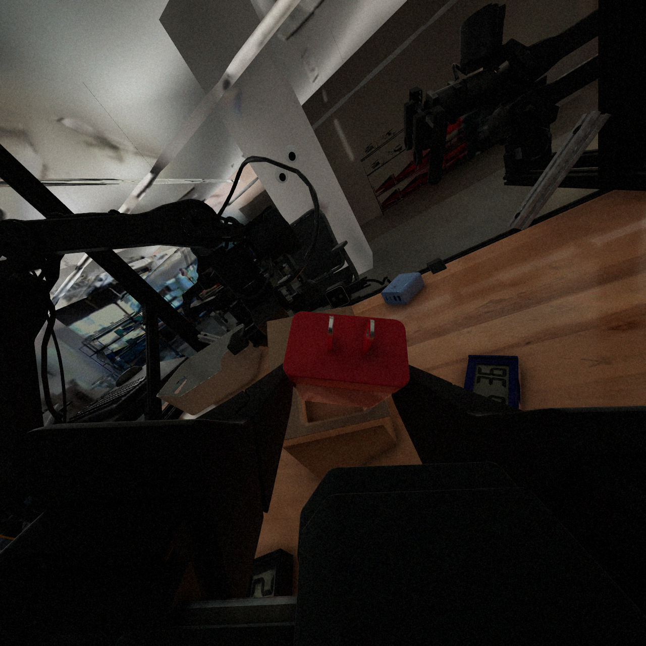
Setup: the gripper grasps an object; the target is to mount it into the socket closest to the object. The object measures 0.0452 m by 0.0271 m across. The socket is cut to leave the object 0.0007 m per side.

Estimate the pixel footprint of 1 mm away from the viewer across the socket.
1.4
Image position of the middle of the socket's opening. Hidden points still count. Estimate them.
(332, 396)
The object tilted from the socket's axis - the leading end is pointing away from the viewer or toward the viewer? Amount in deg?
Away, 6°
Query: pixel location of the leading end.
(338, 380)
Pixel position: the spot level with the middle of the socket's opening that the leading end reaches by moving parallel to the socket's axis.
(338, 397)
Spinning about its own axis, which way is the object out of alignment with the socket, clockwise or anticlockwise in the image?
It's out clockwise.
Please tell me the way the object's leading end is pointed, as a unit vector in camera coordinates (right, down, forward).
[0.01, 0.48, 0.88]
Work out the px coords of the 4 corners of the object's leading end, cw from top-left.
(304, 355), (376, 363), (376, 409), (297, 400)
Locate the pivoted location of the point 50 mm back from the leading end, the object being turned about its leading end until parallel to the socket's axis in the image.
(338, 338)
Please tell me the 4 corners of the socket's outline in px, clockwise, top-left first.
(299, 384), (357, 372), (369, 409), (304, 423)
